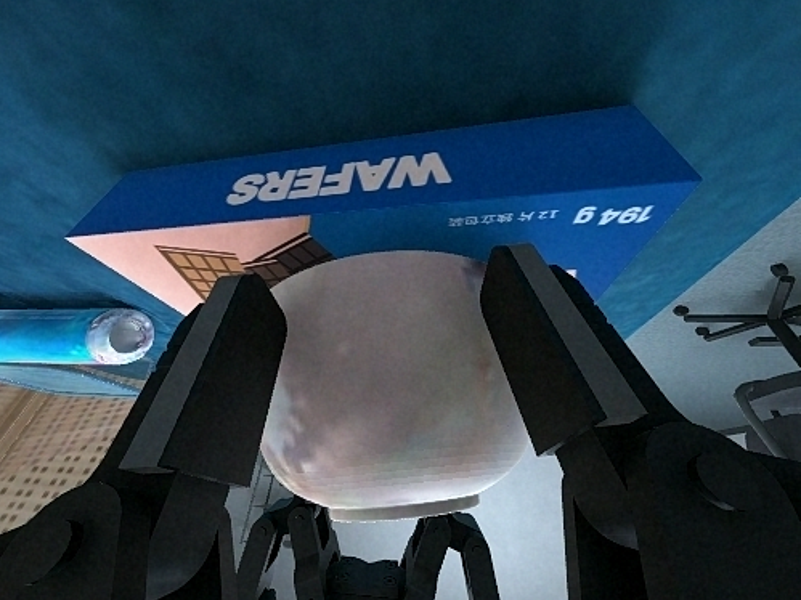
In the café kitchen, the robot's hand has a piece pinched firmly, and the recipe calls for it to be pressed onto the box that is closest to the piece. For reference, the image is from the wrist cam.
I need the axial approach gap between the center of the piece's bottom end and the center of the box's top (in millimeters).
18.7
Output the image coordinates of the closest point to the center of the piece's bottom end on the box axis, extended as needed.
(354, 332)
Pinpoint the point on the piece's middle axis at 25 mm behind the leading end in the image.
(393, 397)
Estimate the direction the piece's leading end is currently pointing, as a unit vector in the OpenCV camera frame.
[-0.08, -0.84, 0.54]
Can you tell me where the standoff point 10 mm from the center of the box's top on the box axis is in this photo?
(357, 314)
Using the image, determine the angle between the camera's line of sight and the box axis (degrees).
57
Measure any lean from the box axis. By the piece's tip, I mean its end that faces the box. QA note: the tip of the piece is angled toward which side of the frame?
Left
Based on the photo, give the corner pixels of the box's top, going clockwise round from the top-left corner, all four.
(60, 237), (709, 175), (568, 337), (225, 342)
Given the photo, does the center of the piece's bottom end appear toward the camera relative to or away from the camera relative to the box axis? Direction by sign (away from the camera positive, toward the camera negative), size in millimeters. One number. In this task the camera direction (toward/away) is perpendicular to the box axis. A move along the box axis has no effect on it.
4.8
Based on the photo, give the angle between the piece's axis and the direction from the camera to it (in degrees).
66
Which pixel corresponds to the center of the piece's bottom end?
(388, 340)
